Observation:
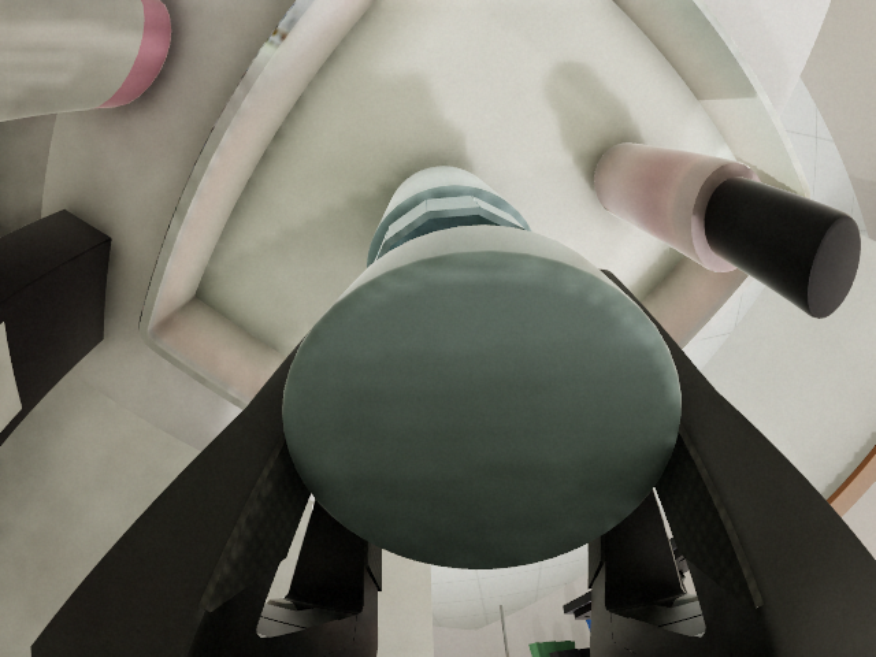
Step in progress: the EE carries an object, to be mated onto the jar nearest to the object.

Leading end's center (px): [481, 384]
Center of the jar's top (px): [460, 299]
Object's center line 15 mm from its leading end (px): [482, 464]
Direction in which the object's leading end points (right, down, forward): [0.08, -0.41, 0.91]
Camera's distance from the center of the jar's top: 7.3 cm
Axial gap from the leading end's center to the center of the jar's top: 26.6 mm
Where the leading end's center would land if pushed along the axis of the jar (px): [462, 299]
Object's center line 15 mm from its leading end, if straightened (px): [499, 471]
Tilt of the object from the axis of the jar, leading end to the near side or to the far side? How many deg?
Far side, 6°
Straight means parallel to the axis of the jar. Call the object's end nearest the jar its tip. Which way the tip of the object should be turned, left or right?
It should be turned to the left.
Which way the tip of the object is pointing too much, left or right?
It points too much to the right.
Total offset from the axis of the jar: 0.6 mm
